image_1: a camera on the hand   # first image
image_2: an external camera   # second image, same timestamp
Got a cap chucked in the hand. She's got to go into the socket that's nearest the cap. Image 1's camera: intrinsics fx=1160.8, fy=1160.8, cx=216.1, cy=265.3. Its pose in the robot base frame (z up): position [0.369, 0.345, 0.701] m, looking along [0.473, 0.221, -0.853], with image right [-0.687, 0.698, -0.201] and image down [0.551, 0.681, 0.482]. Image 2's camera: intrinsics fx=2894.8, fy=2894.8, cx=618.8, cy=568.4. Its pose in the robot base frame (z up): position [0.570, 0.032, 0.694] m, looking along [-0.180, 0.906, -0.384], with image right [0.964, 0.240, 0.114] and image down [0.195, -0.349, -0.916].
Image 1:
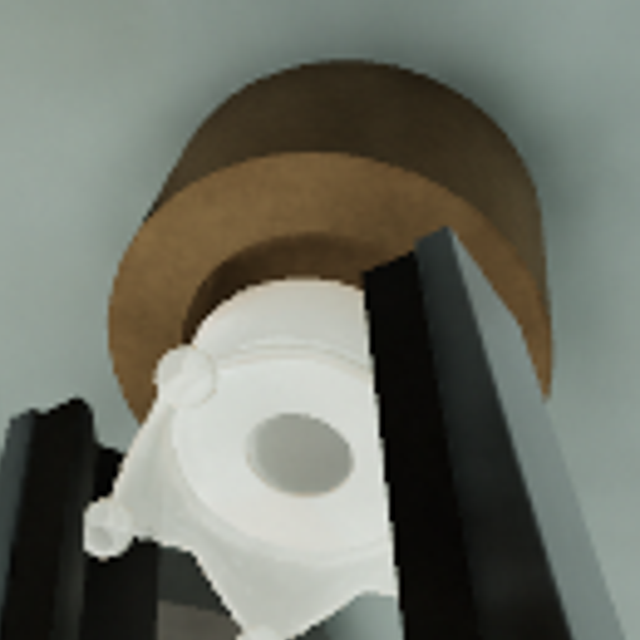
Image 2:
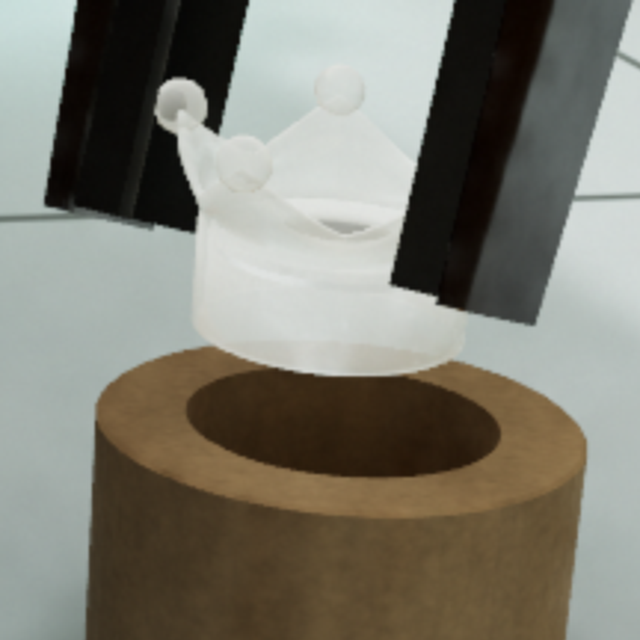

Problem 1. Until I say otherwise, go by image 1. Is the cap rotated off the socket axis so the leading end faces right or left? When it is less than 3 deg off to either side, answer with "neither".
neither

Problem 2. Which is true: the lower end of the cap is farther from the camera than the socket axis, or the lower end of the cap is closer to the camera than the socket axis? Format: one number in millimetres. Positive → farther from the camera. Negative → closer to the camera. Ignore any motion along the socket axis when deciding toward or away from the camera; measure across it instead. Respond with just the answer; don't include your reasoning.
-3

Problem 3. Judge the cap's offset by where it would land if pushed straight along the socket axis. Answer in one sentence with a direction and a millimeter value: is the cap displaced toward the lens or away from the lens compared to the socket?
It is displaced 3 mm toward the lens.
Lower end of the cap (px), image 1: (314, 392)
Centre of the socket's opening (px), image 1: (321, 360)
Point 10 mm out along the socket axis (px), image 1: (313, 396)
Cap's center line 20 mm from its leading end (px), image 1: (293, 480)
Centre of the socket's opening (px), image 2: (344, 419)
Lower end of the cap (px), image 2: (328, 329)
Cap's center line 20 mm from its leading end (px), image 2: (340, 193)
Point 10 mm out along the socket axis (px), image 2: (349, 353)
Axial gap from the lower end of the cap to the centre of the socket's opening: 14 mm
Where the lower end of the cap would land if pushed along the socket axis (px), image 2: (321, 420)
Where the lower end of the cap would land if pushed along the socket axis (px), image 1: (325, 342)
